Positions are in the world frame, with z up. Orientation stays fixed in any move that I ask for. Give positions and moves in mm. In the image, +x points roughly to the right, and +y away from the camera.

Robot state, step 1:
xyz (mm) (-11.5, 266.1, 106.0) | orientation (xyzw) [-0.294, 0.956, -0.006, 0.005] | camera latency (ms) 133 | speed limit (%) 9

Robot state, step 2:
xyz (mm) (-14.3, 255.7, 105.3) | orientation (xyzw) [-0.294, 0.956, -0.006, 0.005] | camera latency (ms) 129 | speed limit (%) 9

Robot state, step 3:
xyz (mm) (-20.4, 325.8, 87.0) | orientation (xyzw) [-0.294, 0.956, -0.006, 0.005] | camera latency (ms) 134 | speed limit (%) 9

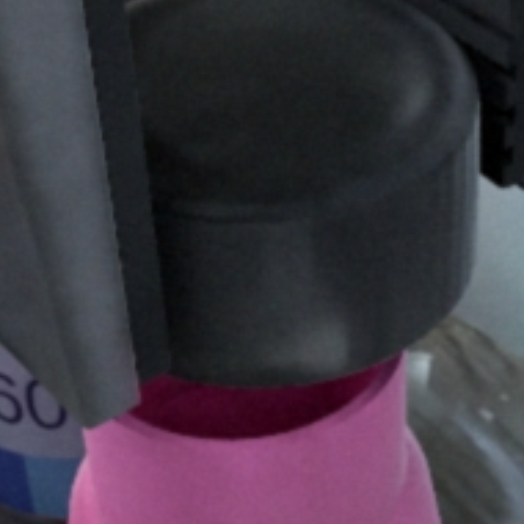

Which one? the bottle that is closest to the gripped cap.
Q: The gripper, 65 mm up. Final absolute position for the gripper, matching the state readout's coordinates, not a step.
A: (-20.4, 325.8, 152.0)
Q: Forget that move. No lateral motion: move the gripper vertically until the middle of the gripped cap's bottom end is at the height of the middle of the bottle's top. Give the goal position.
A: (-20.4, 325.8, 83.4)
